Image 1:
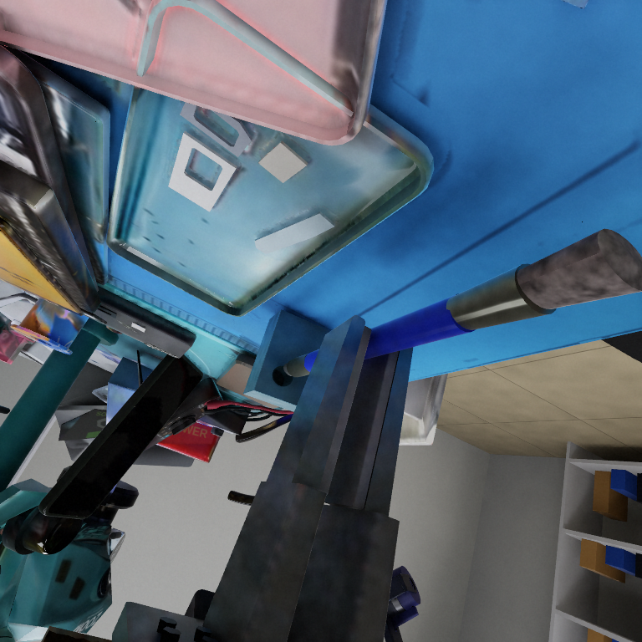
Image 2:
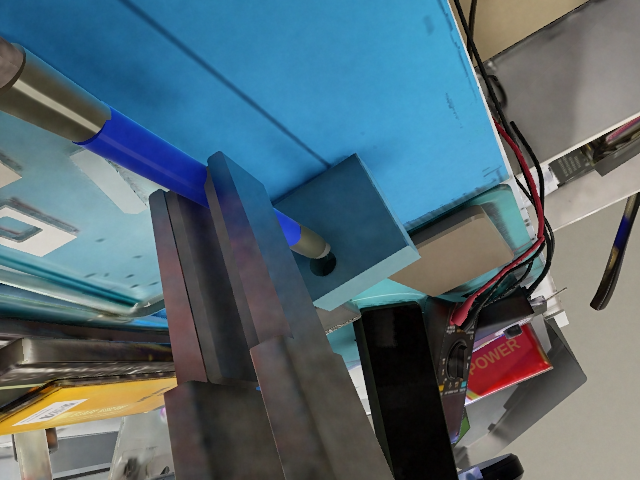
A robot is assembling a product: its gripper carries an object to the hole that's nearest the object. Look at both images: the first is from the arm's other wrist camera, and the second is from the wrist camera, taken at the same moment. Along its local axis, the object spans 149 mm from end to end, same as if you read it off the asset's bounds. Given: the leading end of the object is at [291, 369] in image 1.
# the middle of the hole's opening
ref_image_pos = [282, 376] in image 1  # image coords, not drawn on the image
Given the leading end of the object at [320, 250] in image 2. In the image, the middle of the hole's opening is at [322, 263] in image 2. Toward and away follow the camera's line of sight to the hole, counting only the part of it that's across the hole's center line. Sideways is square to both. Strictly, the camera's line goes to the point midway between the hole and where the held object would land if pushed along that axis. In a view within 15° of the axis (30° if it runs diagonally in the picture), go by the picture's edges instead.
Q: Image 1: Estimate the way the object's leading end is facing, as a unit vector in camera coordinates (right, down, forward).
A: [-0.41, 0.22, 0.88]
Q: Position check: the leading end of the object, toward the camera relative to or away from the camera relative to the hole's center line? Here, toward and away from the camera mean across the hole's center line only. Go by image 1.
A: away
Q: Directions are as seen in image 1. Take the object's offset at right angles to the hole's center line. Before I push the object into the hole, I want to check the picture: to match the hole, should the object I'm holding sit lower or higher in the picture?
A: lower
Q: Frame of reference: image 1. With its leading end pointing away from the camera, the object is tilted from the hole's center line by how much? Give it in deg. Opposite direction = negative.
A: +1
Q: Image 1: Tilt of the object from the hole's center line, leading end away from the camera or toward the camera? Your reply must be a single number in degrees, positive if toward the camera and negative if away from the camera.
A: -1
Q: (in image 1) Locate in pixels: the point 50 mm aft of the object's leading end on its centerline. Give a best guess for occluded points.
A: [337, 354]
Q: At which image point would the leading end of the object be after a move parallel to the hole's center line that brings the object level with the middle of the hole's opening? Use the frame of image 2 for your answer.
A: [323, 252]
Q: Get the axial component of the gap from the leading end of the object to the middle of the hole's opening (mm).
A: 3 mm
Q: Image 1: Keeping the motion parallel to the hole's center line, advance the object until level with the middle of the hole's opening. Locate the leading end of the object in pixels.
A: [288, 370]
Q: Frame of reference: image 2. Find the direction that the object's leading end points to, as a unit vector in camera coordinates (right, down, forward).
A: [0.37, 0.22, 0.90]
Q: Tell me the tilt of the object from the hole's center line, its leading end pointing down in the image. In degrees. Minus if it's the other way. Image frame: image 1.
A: -1
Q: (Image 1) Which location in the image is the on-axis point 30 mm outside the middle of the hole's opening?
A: [306, 367]
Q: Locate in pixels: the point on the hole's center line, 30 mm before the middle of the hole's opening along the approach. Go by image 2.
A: [288, 244]
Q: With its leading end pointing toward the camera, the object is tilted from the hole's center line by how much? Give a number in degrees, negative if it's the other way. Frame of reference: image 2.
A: -1
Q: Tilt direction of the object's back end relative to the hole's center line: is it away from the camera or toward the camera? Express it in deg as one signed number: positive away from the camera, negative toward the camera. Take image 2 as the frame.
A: -1
